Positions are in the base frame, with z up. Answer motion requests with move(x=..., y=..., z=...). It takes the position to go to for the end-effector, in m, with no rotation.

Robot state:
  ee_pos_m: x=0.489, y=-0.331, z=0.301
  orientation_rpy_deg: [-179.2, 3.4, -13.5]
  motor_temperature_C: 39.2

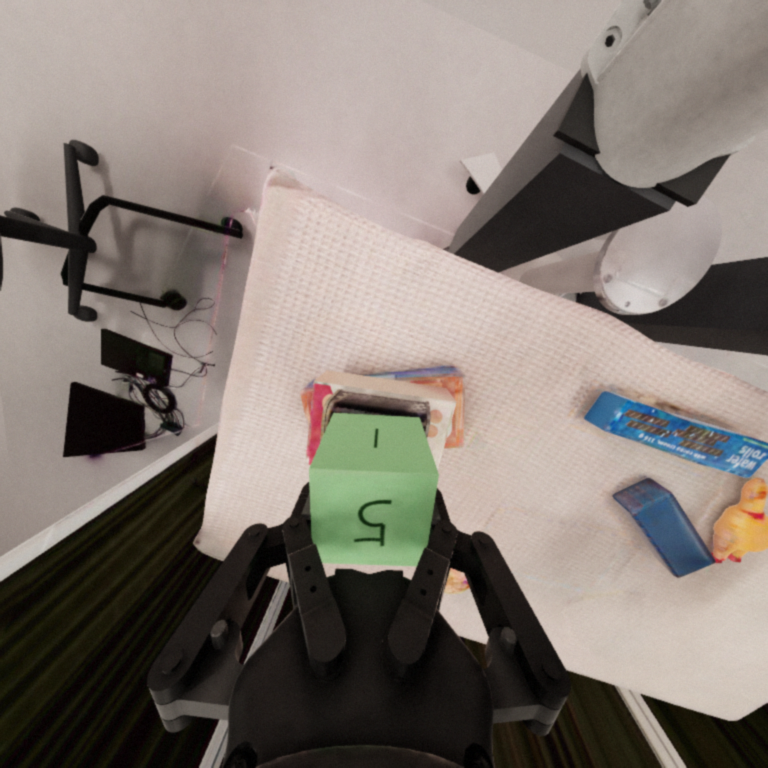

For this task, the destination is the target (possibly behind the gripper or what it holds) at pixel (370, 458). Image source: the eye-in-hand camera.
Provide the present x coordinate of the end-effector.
0.489 m
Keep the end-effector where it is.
move(x=0.489, y=-0.331, z=0.301)
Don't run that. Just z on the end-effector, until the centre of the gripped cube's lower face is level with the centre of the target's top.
move(x=0.489, y=-0.331, z=0.298)
